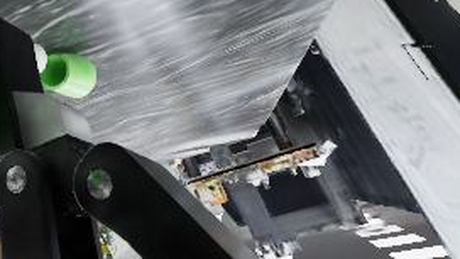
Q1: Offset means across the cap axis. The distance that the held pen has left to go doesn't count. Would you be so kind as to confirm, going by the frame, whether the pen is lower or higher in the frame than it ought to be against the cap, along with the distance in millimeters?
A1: Higher, 3.4 mm
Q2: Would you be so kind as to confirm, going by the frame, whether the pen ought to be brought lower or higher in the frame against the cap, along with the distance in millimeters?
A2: Lower, 3.4 mm
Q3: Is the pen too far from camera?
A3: Yes
